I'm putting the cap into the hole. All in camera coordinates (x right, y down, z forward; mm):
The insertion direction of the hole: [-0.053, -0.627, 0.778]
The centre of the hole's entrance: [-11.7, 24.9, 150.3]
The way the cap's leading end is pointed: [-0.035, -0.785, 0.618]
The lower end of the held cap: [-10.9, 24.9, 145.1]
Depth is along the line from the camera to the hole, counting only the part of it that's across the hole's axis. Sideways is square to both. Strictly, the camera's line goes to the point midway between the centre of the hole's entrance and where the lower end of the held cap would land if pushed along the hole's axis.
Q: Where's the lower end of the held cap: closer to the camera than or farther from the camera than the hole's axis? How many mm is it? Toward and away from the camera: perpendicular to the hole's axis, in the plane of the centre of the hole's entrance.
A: 3.3 mm closer

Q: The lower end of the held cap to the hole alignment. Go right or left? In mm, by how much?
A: 0.4 mm left

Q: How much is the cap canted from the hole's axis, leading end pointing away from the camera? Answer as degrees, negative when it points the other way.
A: -13
